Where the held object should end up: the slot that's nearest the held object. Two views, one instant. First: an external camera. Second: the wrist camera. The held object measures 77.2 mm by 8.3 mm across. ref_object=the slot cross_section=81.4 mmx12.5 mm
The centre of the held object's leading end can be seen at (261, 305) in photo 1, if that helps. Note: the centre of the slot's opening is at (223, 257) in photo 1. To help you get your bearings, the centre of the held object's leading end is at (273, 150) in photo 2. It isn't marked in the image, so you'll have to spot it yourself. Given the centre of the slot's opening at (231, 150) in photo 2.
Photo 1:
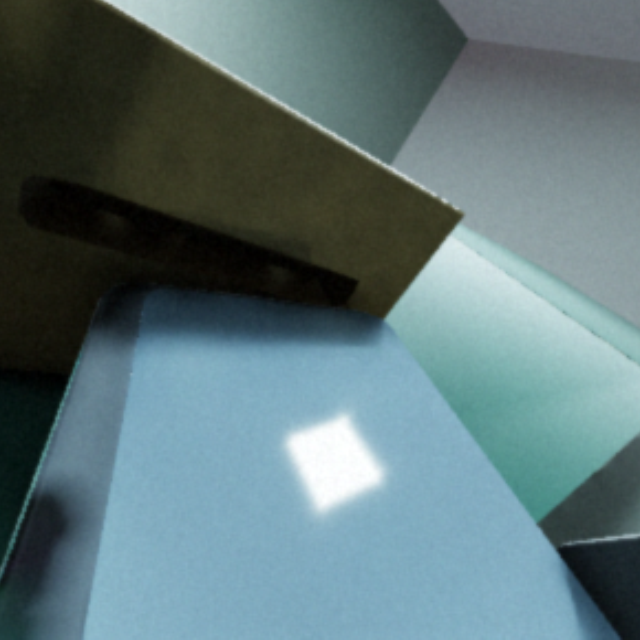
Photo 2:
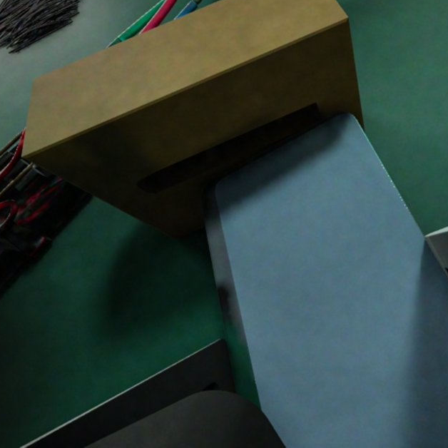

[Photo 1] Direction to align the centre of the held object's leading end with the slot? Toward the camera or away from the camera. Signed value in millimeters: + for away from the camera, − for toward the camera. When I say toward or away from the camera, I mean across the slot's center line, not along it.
-17
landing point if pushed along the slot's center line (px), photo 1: (261, 304)
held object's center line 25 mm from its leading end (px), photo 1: (280, 372)
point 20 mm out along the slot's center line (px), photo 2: (242, 188)
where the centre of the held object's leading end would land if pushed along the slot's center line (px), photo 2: (272, 149)
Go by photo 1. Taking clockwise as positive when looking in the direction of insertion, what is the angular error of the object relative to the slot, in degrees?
-8°
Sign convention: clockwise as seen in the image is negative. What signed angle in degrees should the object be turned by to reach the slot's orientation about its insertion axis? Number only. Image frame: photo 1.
-8
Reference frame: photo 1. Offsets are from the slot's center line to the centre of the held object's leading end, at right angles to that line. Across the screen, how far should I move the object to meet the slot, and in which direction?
7 mm to the left
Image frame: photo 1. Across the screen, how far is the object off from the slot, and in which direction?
7 mm to the right
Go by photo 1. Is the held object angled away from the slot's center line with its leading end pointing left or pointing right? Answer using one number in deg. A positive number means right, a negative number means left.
0
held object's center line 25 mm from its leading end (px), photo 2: (289, 194)
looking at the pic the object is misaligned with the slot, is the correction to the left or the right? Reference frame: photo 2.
to the left
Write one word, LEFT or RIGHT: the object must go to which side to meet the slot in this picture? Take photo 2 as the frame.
LEFT
